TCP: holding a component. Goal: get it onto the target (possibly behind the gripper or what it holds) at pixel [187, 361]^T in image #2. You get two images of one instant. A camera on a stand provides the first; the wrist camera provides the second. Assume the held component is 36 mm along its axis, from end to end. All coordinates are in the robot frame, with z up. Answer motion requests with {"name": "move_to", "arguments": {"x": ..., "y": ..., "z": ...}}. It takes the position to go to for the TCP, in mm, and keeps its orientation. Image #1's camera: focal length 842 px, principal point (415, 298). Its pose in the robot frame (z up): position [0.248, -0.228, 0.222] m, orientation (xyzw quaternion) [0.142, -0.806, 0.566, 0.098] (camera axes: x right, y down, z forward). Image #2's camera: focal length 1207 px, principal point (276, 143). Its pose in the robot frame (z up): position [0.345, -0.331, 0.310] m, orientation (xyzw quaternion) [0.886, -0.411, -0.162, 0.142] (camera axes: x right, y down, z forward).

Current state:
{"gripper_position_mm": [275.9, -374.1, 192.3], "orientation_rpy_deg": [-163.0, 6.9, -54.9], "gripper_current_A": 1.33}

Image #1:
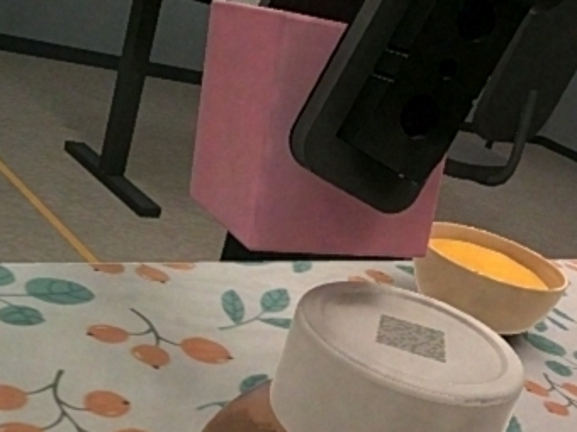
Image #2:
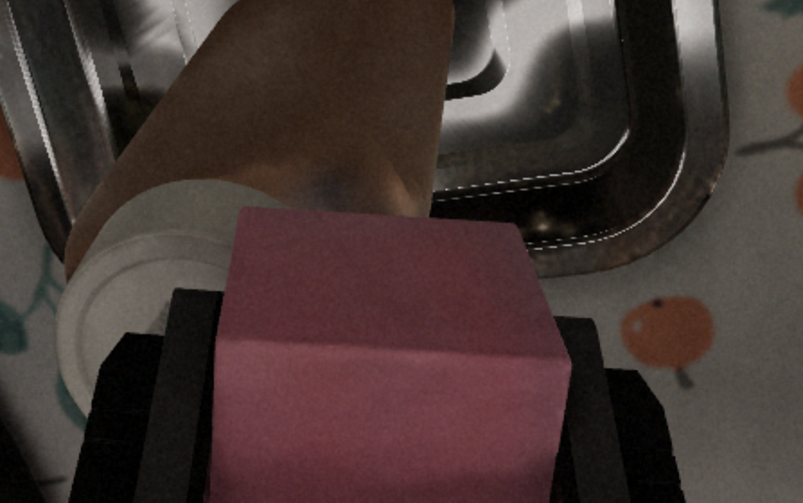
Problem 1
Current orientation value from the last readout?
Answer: [-163.0, 6.9, -54.9]

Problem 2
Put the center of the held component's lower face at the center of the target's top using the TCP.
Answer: {"name": "move_to", "arguments": {"x": 250.2, "y": -360.8, "z": 185.8}}
